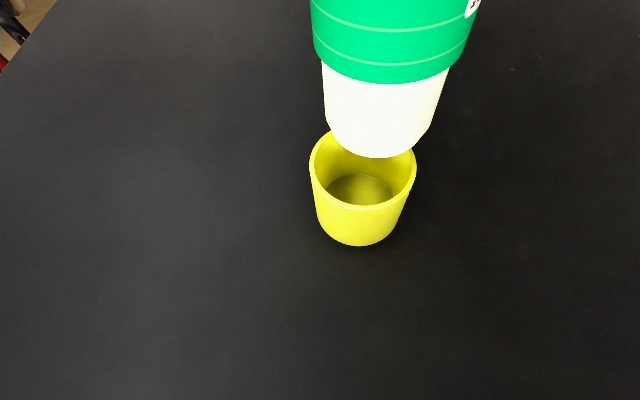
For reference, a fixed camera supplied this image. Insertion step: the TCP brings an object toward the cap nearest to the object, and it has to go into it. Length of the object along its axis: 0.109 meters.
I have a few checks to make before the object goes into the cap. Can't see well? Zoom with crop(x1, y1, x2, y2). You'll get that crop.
crop(200, 0, 520, 320)
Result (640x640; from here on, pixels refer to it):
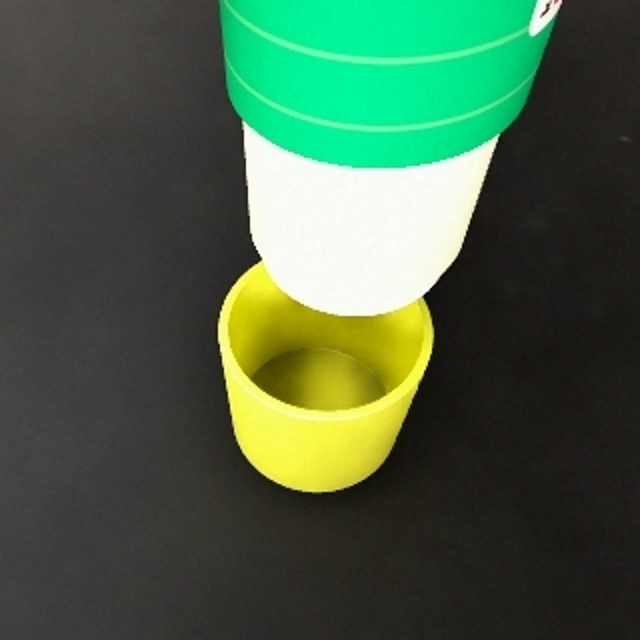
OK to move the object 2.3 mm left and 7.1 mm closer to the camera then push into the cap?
No. Swing the object's upper end 2° closer to the camera, pivoting on its leading end. Then make that move, and guide it straight in.
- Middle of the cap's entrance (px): (324, 325)
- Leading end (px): (352, 246)
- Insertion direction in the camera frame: [0.05, 0.47, 0.88]
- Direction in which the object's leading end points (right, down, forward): [0.07, 0.50, 0.86]
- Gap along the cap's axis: 8.9 mm
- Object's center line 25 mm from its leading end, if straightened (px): (379, 71)
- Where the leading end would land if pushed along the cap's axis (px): (345, 287)
